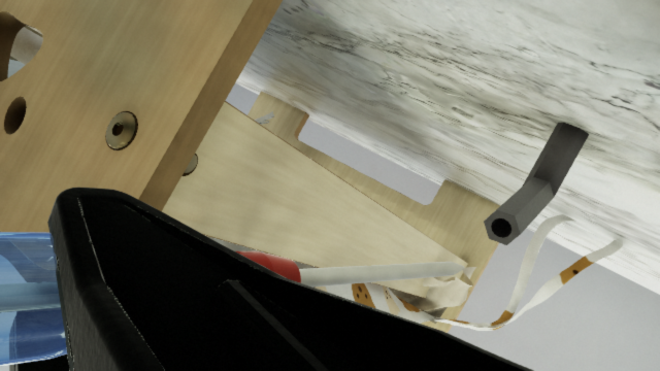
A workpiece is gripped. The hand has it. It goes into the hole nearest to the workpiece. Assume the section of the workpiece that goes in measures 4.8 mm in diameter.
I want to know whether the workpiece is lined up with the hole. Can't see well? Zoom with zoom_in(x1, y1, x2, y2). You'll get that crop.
zoom_in(350, 191, 530, 371)
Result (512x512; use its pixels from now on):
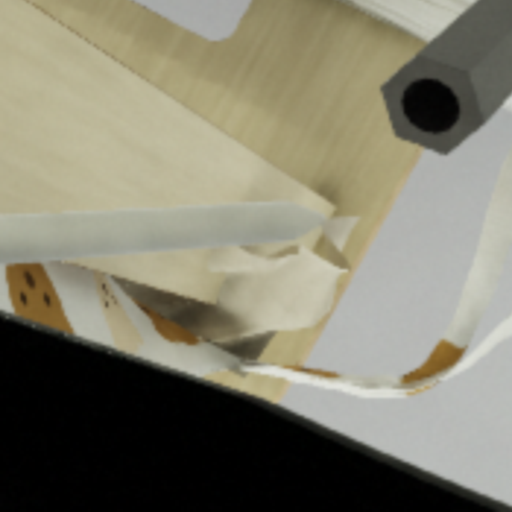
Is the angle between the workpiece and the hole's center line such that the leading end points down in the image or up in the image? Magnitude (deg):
Down, 18 degrees
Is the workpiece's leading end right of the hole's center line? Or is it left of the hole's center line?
Left
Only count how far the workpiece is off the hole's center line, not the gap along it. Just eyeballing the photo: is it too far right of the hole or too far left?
It's too far left.
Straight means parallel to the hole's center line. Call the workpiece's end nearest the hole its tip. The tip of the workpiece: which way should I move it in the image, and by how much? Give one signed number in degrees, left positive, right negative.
11°
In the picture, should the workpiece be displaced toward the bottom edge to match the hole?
No
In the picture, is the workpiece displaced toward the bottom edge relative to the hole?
Yes
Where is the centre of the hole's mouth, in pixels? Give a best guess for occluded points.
(430, 106)
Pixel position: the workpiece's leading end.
(321, 218)
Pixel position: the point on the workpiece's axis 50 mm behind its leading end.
(63, 235)
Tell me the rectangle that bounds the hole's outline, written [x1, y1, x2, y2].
[401, 78, 460, 133]
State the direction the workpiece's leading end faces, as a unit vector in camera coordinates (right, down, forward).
[0.70, 0.07, 0.72]
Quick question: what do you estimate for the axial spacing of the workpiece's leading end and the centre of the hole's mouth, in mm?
34.1 mm
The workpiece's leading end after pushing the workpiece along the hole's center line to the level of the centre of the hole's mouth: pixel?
(415, 124)
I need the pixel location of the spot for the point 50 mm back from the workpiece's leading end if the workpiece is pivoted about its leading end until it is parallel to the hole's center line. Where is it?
(125, 413)
